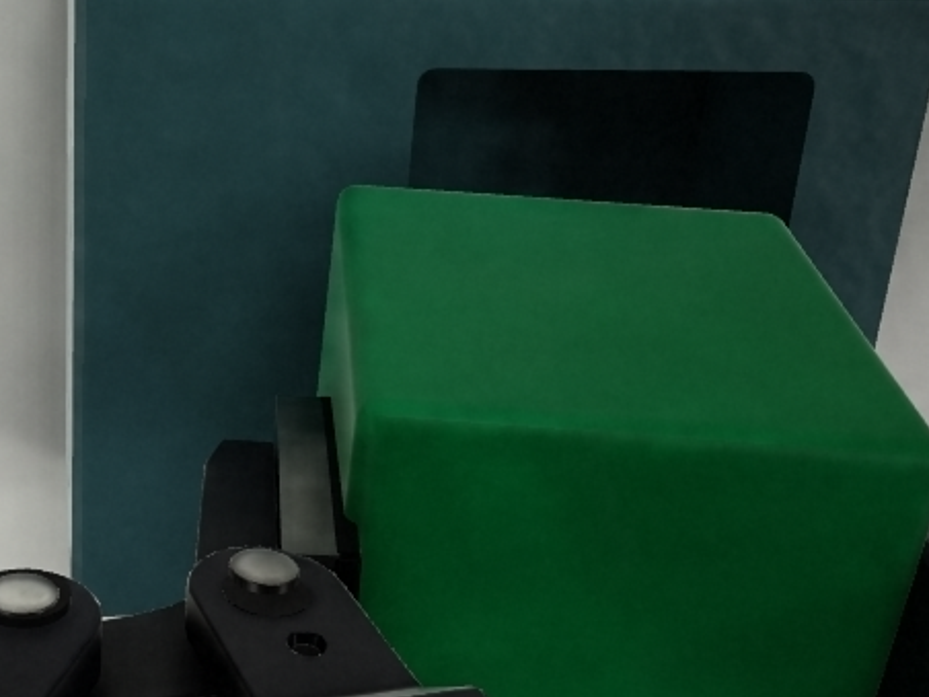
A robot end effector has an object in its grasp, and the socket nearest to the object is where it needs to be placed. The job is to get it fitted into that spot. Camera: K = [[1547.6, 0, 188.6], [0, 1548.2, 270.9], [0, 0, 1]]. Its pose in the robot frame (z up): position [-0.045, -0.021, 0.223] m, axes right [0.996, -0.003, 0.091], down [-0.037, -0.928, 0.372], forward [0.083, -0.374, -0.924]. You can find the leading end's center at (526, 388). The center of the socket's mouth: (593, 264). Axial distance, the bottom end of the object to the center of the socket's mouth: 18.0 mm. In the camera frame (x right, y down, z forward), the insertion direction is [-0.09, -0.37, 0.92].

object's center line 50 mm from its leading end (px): (607, 671)
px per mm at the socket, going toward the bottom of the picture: 7.3
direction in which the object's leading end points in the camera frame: [0.05, -0.44, 0.90]
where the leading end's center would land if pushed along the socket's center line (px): (485, 326)
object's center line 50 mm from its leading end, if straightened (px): (692, 638)
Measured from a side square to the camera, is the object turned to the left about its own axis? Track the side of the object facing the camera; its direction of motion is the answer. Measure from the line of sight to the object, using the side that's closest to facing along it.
no
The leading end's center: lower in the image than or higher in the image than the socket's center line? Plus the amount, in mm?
lower, 8.0 mm
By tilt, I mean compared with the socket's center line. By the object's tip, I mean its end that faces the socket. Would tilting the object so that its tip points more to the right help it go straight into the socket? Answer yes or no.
no
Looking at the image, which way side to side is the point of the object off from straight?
Right
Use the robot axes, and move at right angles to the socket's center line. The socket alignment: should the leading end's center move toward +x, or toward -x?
+x
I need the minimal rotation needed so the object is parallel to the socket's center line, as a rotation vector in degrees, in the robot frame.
[-4, 8, 0]
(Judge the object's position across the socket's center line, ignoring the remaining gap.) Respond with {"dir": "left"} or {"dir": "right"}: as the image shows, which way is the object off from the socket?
{"dir": "left"}
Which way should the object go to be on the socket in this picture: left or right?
right
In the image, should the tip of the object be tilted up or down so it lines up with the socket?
down
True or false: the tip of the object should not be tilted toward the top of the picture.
True
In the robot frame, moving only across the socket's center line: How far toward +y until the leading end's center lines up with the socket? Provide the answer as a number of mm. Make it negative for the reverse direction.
+8.0
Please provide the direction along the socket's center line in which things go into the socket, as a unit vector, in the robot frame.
[0.00, 0.00, -1.00]
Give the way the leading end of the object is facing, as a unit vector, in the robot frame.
[0.14, 0.07, -0.99]
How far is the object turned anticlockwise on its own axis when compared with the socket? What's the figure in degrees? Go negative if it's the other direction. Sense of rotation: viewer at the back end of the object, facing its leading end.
-1.1
